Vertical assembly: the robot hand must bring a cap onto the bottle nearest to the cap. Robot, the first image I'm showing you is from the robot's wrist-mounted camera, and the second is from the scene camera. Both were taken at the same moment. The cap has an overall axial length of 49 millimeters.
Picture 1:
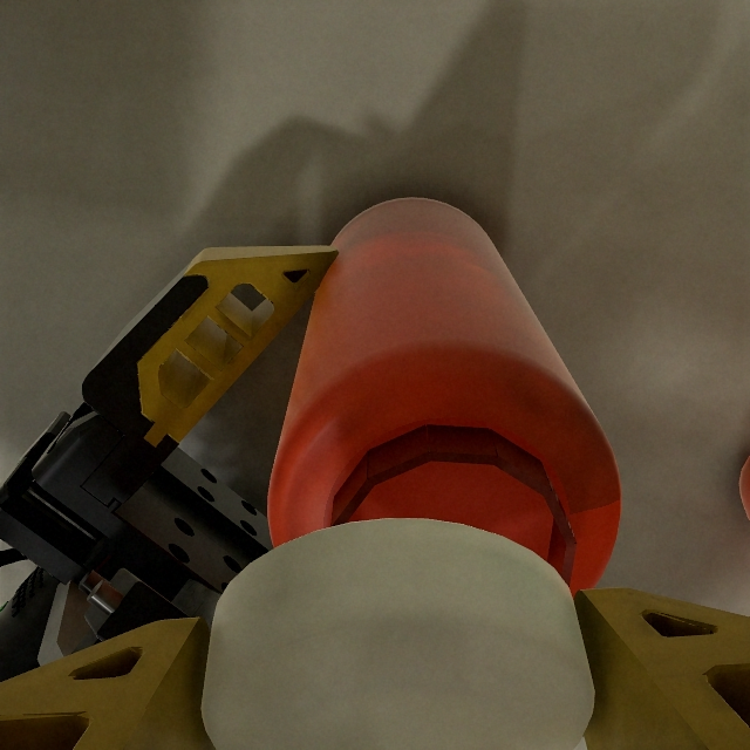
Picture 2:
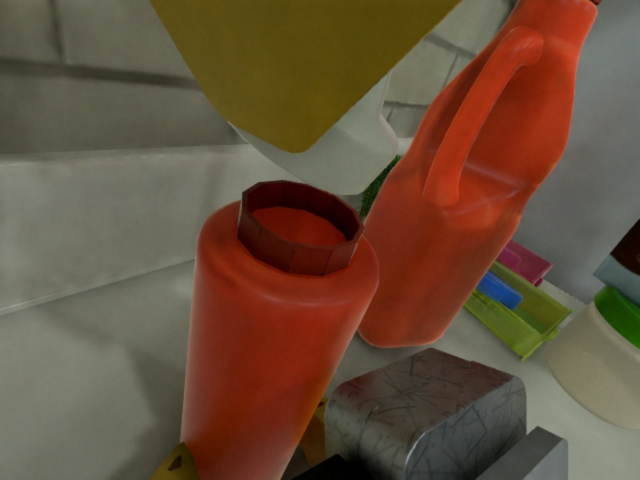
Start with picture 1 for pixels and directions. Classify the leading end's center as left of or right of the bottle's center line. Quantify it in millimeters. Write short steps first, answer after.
Leading end at (394, 626), bottle at (450, 562)
Gap along the axis ≈ 21.8 mm
Pushed straight on, it lands at (392, 527)
Its miss has a component of 55.4 px left
Scale that way ≈ 7.31 px/mm
Offset = 55.4 / 7.31 = 7.6 mm
=> left, 7.6 mm
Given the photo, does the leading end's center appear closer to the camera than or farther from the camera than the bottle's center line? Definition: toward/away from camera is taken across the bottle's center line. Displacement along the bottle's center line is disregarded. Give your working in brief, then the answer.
Picture 1: leading end at (394, 626), bottle at (450, 562)
Picture 2: leading end at (293, 131), bottle at (304, 210)
Let g be the gap along the axis, d the offset away from picture 1's camera, and s the offset to the right in picture 1
s ≈ -7.6 mm
In picture 1 it looks 6.2 mm out along the axis: 0.54 g + 0.84 d + 0.05 s = 6.2
In picture 2 it looks 15.8 mm out along the axis: 0.88 g - 0.05 d + 0.48 s = 15.8
Solving: g = 21.8 mm, d = -6.1 mm
=> closer
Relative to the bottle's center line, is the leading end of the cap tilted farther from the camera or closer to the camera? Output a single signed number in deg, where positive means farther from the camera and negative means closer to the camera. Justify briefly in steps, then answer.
If it were straight, the cap would be seen about 36° from end-on
It's seen about 57° from end-on
Its tail end leans 57 - 36 = 21° farther from the camera, so its leading end points closer to the camera
=> -21
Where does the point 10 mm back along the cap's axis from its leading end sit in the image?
(397, 710)
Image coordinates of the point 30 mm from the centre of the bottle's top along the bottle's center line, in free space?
(471, 718)
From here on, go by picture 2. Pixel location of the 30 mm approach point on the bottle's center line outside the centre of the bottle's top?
(336, 96)
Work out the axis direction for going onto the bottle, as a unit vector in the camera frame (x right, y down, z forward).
[-0.27, 0.80, 0.54]
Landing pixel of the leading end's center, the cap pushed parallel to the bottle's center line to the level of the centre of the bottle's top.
(274, 214)
